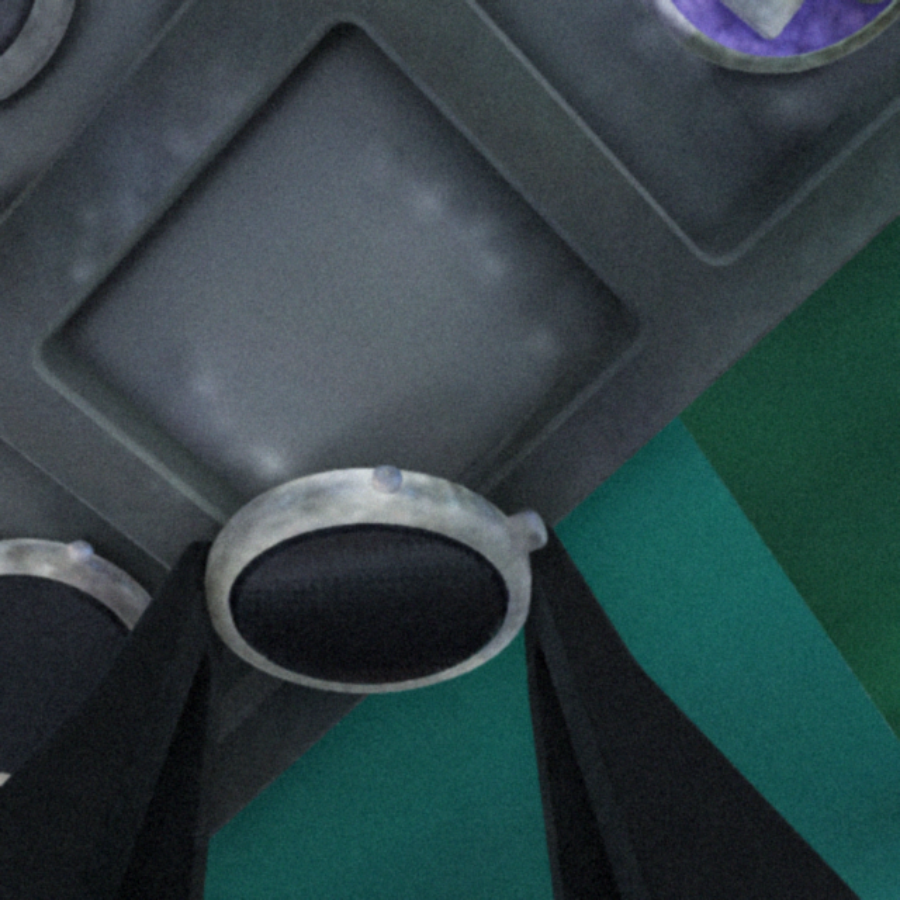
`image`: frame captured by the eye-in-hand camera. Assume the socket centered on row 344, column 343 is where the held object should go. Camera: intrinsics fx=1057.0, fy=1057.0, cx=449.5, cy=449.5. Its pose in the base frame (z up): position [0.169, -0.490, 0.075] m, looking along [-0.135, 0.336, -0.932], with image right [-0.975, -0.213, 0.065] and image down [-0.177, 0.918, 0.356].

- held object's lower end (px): (370, 566)
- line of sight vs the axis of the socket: 15 deg
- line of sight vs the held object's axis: 53 deg
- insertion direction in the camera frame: [-0.06, -0.36, 0.93]
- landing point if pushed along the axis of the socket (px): (370, 535)

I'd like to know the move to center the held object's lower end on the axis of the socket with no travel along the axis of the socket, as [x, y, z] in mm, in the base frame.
[9.3, -28.6, 0.0]

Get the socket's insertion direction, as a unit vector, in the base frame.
[0.00, 0.00, -1.00]

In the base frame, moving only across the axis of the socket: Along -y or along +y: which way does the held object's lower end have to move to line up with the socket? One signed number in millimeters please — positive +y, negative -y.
-28.6

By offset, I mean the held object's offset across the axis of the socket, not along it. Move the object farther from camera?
No

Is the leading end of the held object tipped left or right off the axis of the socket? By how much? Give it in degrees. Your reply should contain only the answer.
left, 1 deg

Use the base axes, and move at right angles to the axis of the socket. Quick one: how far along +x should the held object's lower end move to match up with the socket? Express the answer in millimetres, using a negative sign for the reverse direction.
9.3

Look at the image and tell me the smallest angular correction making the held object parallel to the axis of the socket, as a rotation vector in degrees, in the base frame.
[25, 5, 0]

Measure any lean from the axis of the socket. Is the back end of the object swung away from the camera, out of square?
Yes

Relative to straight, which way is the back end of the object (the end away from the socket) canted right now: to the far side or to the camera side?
Far side
